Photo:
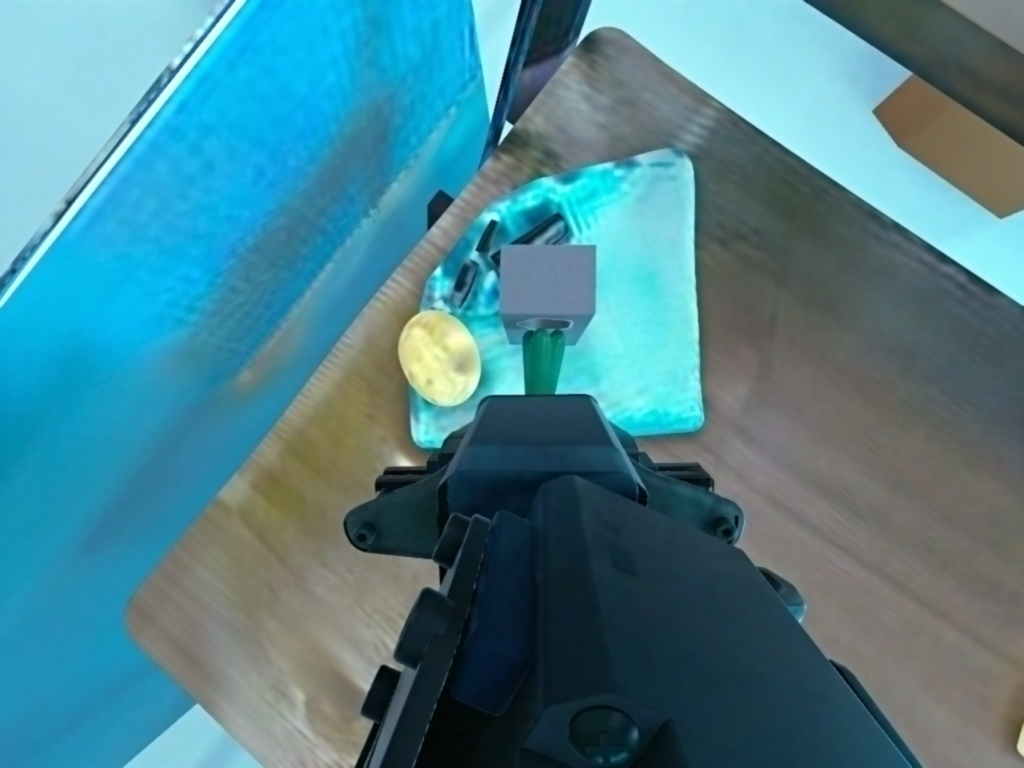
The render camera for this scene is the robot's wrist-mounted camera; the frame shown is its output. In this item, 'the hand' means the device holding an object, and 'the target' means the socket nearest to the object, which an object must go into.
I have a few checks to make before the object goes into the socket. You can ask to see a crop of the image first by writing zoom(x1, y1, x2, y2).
zoom(490, 300, 600, 410)
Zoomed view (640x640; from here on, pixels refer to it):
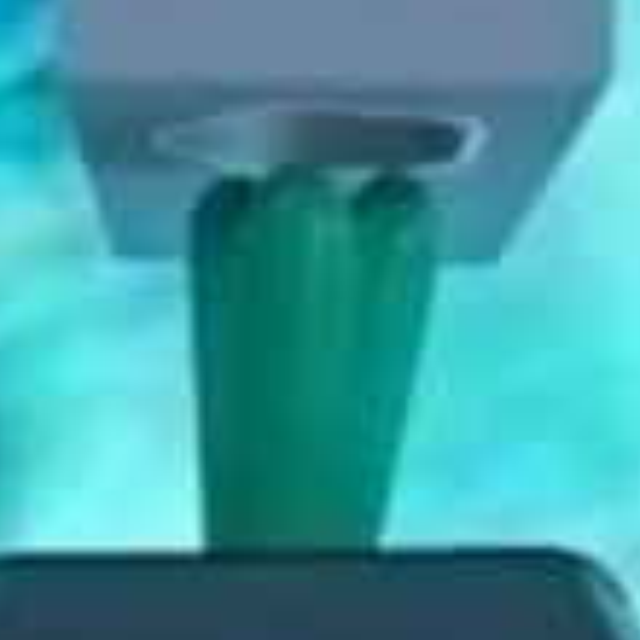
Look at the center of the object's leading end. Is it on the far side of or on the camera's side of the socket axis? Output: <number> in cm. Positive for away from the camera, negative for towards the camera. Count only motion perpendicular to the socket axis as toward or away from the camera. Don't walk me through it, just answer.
-0.3
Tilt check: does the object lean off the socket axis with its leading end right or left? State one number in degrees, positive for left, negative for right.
-1
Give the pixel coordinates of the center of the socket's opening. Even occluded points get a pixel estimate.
(325, 143)
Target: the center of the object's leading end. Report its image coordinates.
(323, 175)
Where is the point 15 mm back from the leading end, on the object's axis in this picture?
(313, 392)
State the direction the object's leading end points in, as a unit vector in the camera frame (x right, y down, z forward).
[0.05, -1.00, 0.07]
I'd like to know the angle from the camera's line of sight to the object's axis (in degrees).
78
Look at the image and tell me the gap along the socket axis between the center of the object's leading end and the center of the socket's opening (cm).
0.3
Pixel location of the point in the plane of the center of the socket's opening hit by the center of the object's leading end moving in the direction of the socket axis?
(324, 134)
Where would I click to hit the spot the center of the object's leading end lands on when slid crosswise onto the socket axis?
(324, 183)
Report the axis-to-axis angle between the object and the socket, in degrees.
1
